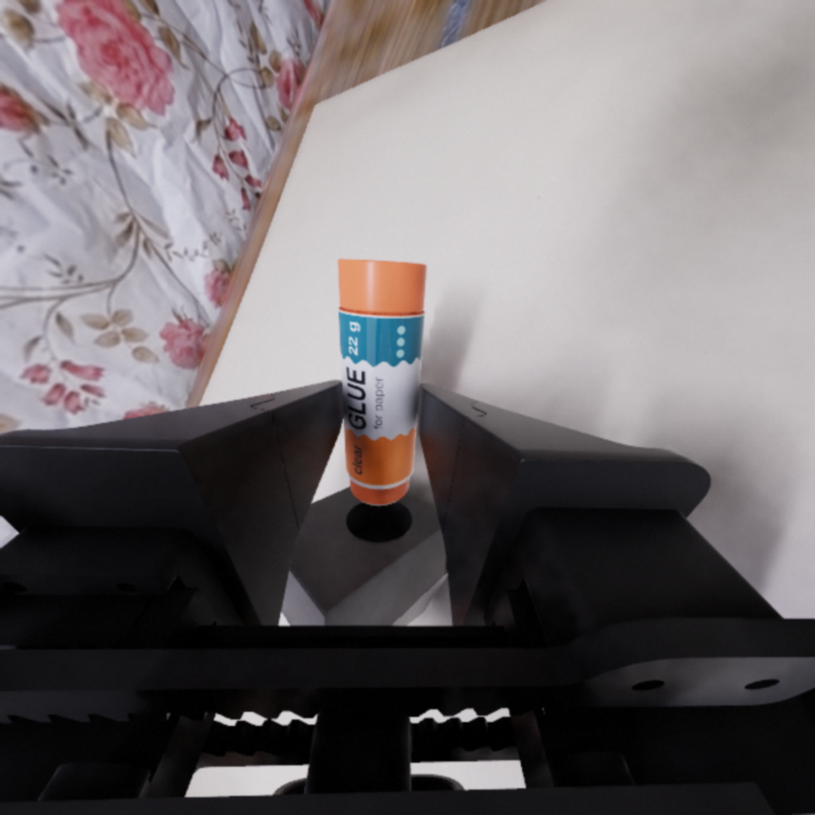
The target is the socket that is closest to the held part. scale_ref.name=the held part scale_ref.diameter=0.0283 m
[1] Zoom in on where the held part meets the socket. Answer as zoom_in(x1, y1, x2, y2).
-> zoom_in(110, 210, 560, 660)
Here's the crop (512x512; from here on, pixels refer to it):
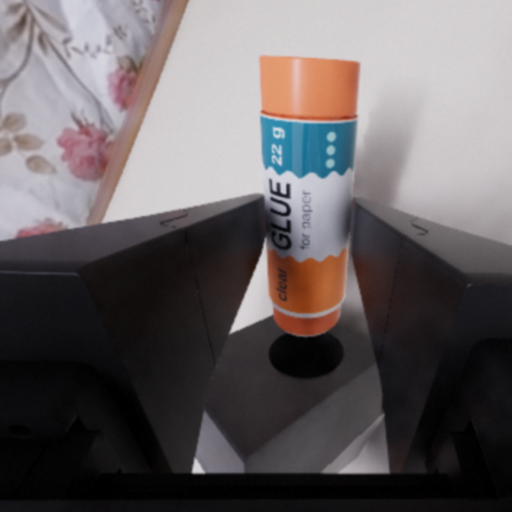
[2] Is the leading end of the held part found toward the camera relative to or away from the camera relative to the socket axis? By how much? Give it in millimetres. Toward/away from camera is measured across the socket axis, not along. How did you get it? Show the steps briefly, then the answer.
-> Leading end at (306, 316), socket at (306, 350)
Gap along the axis ≈ 14.4 mm
Pushed straight in, it lands at (306, 347)
Its miss has a component of 3.2 px away from the camera
Scale that way ≈ 1.64 px/mm
Offset = 3.2 / 1.64 = 2.0 mm
=> Away, 2.0 mm
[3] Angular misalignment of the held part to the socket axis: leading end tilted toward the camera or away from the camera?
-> Away
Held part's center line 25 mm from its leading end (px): (307, 261)
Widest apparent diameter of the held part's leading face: 61 px
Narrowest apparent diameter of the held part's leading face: 41 px
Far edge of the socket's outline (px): (307, 328)
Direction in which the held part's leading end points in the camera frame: [-0.05, 0.90, 0.43]
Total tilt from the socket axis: 8 degrees
